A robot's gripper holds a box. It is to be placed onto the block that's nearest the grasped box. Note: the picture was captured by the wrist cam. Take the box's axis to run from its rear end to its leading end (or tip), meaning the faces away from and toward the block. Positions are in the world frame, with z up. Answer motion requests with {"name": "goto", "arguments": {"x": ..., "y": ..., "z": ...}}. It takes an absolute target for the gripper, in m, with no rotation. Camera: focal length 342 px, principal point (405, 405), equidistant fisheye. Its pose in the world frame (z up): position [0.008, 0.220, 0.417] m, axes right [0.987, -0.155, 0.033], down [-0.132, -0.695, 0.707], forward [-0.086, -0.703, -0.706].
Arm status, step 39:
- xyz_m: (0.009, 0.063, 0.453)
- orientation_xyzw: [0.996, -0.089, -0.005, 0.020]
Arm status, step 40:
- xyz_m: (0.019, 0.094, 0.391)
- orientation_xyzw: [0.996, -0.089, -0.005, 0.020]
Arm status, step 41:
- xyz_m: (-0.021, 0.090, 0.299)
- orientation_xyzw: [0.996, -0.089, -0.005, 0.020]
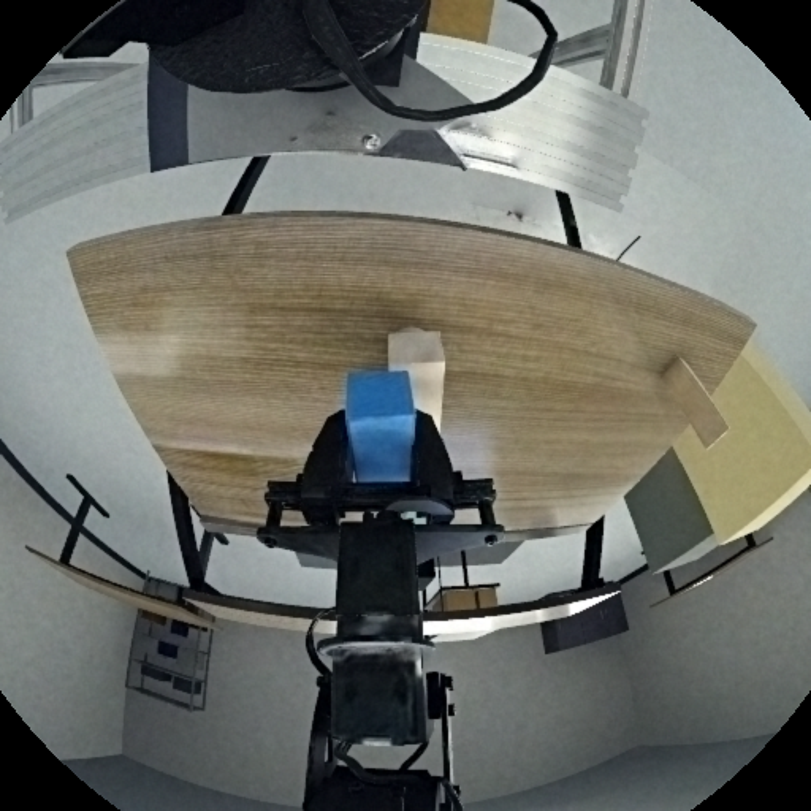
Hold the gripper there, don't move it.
{"name": "goto", "arguments": {"x": -0.021, "y": 0.090, "z": 0.299}}
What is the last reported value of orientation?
[0.996, -0.089, -0.005, 0.020]
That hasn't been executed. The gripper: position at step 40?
(0.019, 0.094, 0.391)
